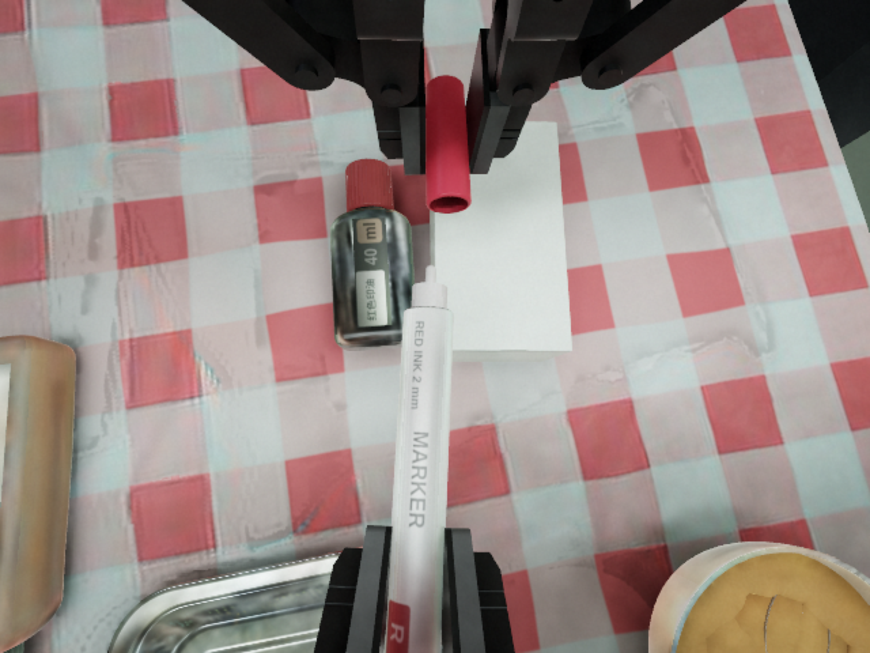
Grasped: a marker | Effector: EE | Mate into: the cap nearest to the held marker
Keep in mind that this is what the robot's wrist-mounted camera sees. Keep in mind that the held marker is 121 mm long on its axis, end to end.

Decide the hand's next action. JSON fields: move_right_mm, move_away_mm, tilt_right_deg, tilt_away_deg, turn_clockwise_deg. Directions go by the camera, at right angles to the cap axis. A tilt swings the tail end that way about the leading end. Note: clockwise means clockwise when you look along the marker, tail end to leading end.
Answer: {"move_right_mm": 6.0, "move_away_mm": 0.4, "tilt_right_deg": 4, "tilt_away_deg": 1, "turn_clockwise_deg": 0}
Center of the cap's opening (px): x=449, y=205
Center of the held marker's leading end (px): x=431, y=265
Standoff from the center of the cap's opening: 19.1 mm
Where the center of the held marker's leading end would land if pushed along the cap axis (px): x=429, y=205
